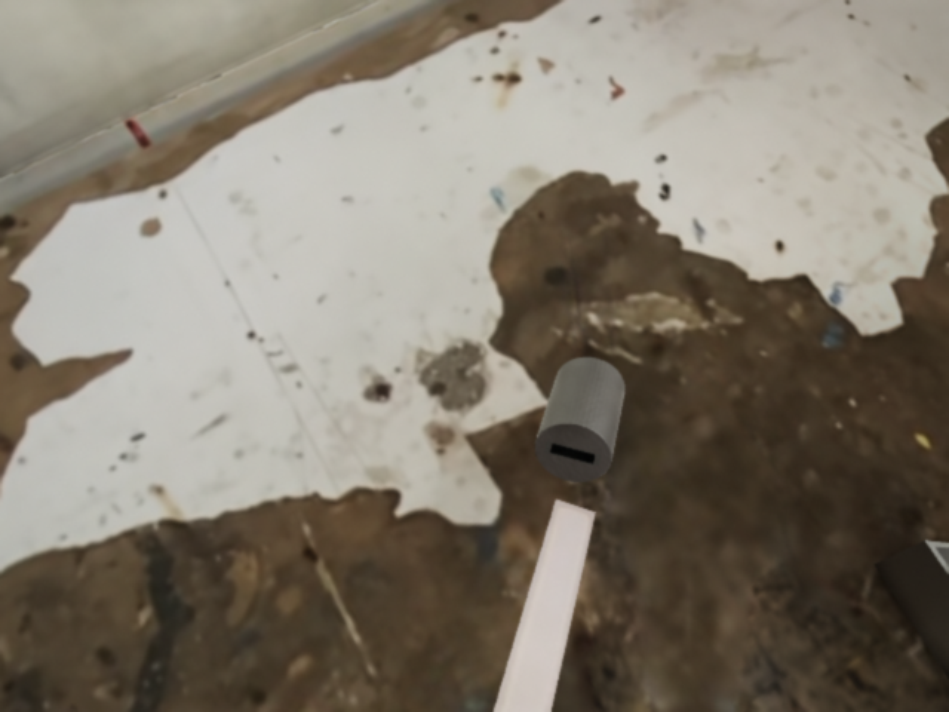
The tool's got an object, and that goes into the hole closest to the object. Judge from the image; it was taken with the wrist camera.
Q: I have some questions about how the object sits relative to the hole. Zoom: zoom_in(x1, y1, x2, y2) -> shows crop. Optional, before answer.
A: zoom_in(460, 360, 730, 630)
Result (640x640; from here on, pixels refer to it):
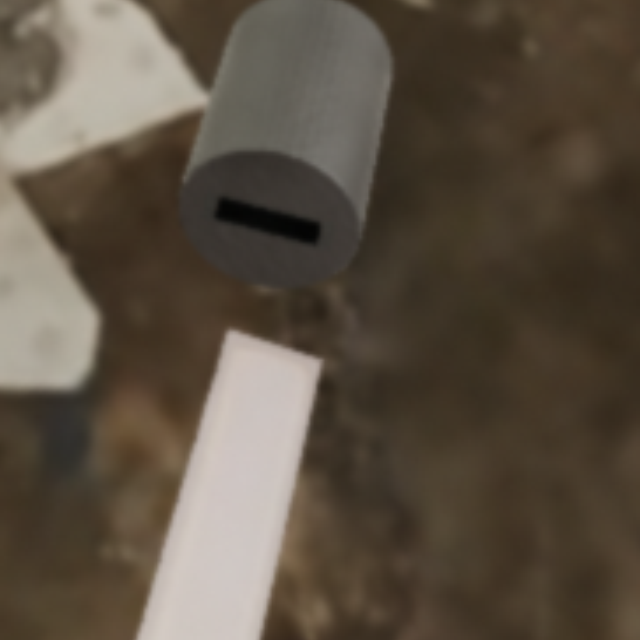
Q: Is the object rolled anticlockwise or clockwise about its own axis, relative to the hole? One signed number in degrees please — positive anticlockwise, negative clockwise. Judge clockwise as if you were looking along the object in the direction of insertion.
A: -4
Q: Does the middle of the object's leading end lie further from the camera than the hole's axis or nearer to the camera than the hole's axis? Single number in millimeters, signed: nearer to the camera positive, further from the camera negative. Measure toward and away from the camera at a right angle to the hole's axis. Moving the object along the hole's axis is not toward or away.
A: -1.6
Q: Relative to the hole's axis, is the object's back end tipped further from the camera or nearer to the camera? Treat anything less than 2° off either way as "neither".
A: nearer
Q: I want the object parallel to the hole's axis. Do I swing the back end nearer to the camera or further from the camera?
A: further
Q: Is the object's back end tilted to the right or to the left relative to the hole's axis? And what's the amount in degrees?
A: left, 1°
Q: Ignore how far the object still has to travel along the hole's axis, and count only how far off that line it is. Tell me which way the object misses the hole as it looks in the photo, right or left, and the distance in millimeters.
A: Right, 6.0 millimeters
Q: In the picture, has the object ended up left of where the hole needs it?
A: No
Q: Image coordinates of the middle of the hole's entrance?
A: (267, 221)
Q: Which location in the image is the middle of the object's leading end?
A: (273, 350)
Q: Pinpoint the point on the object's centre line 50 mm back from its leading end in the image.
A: (212, 584)
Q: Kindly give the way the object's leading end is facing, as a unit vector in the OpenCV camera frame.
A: [0.28, -0.50, 0.82]
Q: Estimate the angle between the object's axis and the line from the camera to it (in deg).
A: 43°
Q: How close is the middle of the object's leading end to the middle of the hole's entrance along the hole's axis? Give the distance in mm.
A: 28.3 mm
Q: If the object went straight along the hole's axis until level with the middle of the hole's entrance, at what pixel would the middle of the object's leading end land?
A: (299, 236)
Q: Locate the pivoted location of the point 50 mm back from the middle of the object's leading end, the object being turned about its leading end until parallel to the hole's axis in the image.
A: (215, 600)
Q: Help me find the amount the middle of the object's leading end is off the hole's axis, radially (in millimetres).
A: 6.2 mm
